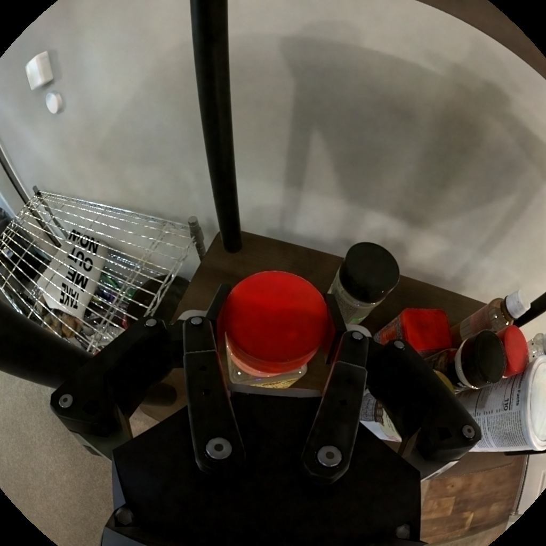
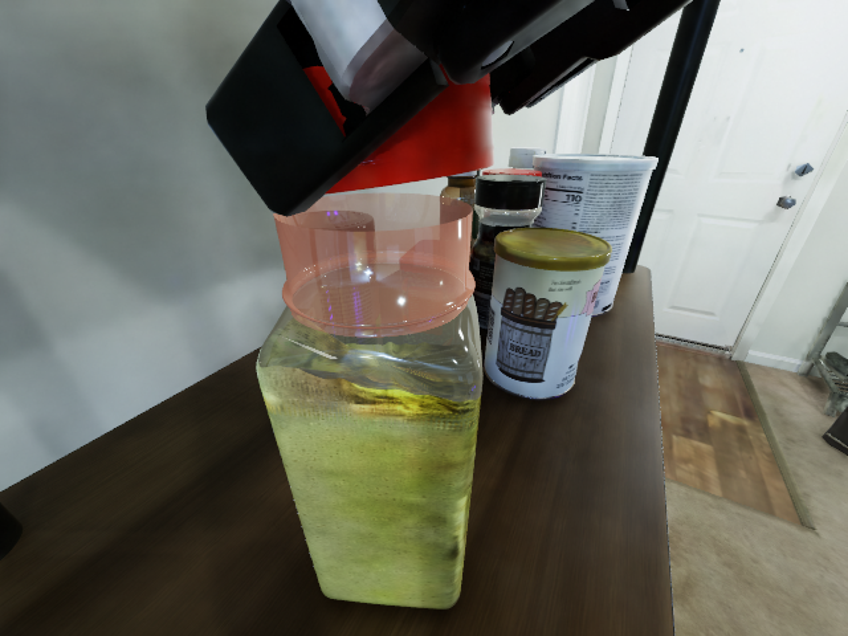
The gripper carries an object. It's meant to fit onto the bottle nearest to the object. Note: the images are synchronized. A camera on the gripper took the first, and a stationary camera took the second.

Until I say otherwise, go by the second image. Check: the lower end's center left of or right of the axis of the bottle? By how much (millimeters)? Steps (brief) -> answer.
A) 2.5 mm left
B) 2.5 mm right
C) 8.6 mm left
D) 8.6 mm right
Lower end at x=384, y=180, bottle at x=380, y=276
Gap along the axis ≈ 24.4 mm
Pushed straight on, it lands at x=389, y=270
Its miss has a component of 8.8 px right
Scale that way ≈ 3.54 px/mm
Offset = 8.8 / 3.54 = 2.5 mm
So: B
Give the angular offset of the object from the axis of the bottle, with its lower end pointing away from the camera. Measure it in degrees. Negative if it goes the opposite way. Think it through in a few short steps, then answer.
If it were straight, the object would be seen about 84° from end-on
It's seen about 88° from end-on
Its top leans 88 - 84 = 4° farther from the camera, so its lower end points closer to the camera
So: -4
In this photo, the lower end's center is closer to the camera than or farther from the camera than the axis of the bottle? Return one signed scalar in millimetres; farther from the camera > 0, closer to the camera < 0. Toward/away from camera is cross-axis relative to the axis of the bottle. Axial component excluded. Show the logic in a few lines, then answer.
The second image: lower end at x=384, y=180, bottle at x=380, y=276
The first image: lower end at x=274, y=328, bottle at x=264, y=338
Let g be the gap along the axis, d the offset away from the second image's camera, and s the offset to the right in the second image
s ≈ 2.5 mm
In the second image it looks 24.4 mm out along the axis: 0.93 g + 0.37 d - 0.01 s = 24.4
In the first image it looks 5.3 mm across the axis (right is positive): 0.93 d + 0.37 s = 5.3
Solving: g = 24.4 mm, d = 4.7 mm
So: 4.7
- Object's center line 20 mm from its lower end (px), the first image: x=277, y=310
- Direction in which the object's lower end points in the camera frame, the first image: [-0.07, 0.64, 0.76]
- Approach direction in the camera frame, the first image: [-0.04, 0.53, 0.85]
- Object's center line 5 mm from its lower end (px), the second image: x=380, y=158
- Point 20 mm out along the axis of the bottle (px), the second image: x=375, y=201
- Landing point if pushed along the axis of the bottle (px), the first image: x=272, y=339
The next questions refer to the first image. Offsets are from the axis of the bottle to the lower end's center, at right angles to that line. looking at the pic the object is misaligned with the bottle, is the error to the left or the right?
to the right
